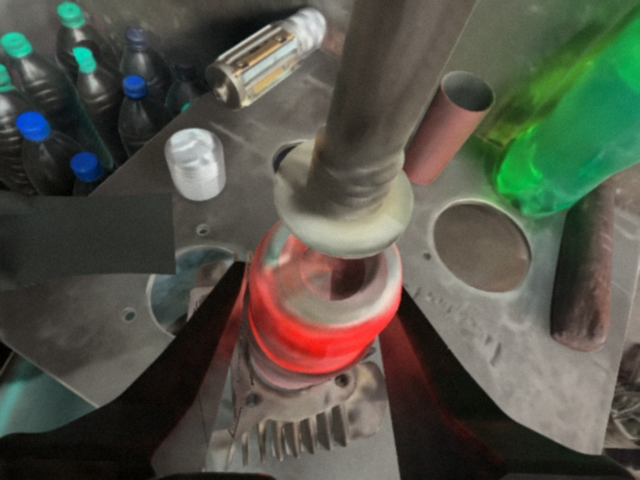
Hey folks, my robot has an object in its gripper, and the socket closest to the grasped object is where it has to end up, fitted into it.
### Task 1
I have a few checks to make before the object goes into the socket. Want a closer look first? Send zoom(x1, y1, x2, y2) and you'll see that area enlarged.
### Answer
zoom(130, 150, 430, 450)
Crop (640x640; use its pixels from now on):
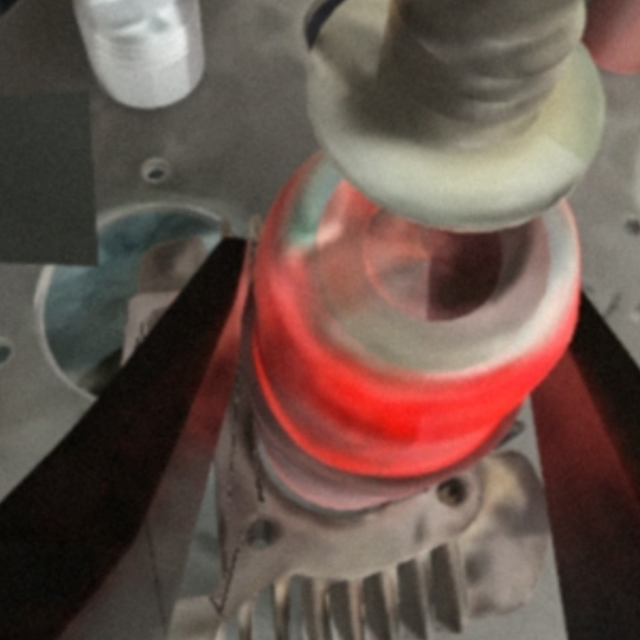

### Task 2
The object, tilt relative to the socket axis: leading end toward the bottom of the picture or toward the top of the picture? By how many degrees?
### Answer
Up, 4°

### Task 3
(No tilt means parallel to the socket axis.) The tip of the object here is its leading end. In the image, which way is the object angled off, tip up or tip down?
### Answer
Tip up

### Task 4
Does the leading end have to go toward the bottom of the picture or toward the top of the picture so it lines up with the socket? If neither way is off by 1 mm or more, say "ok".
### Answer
ok

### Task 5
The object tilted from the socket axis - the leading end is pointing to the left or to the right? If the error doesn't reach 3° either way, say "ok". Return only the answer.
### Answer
ok
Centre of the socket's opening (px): (345, 421)
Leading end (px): (348, 415)
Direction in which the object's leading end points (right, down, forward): [-0.13, 0.38, 0.92]
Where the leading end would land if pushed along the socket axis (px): (346, 421)
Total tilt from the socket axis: 4°
